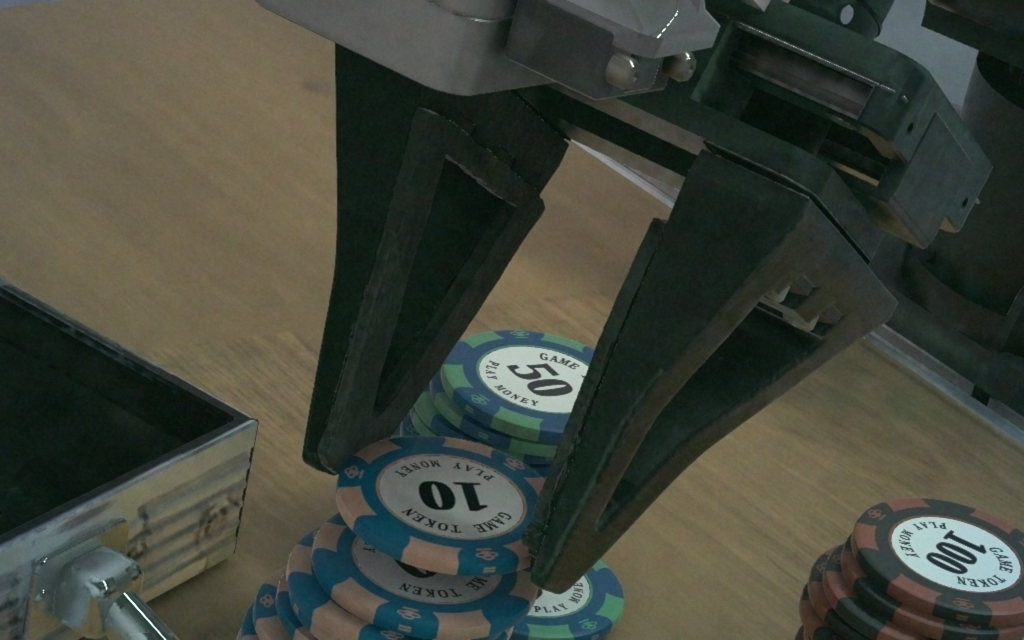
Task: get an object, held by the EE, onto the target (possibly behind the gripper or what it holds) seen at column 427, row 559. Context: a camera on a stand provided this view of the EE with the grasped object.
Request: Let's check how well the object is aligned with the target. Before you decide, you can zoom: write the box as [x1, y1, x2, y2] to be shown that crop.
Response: [250, 220, 670, 640]
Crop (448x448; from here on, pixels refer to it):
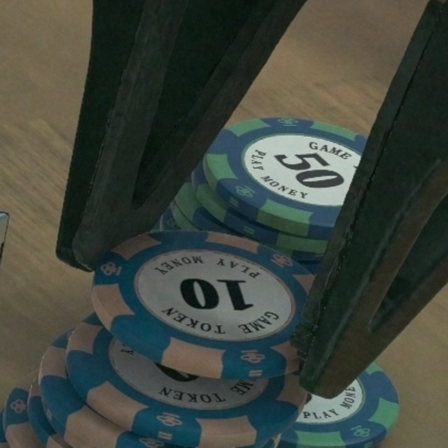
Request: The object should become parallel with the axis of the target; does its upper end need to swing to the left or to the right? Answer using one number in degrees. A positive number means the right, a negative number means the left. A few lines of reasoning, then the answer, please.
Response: Leading end at (211, 311)
10 mm back along its center line: (222, 259)
If it were straight, that would be at (223, 259)
The difference has a component of 0.7 px to the left
At about 6.21 px/mm, that's 0.7 / 6.21 = 0.1 mm
Its upper end leans asin(0.1 / 10) = 1° that way, so its leading end points to the right
Answer: 1
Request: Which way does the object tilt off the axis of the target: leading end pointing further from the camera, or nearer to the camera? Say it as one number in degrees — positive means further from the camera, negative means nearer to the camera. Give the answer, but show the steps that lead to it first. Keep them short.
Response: If it were straight, the object would be seen about 59° from end-on
It's seen about 57° from end-on
Its upper end leans 59 - 57 = 2° nearer to the camera, so its leading end points further from the camera
Answer: 2
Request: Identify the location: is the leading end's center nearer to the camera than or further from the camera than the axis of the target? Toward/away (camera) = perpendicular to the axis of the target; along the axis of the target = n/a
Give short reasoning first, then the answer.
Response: Leading end at (211, 311), target at (189, 362)
Gap along the axis ≈ 8.3 mm
Pushed straight on, it lands at (202, 353)
Its miss has a component of 11.4 px further from the camera
Scale that way ≈ 3.27 px/mm
Offset = 11.4 / 3.27 = 3.5 mm
Answer: Further
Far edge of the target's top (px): (203, 300)
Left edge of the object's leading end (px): (91, 285)
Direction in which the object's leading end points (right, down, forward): [-0.18, 0.86, 0.48]
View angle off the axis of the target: 58°
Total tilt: 1°
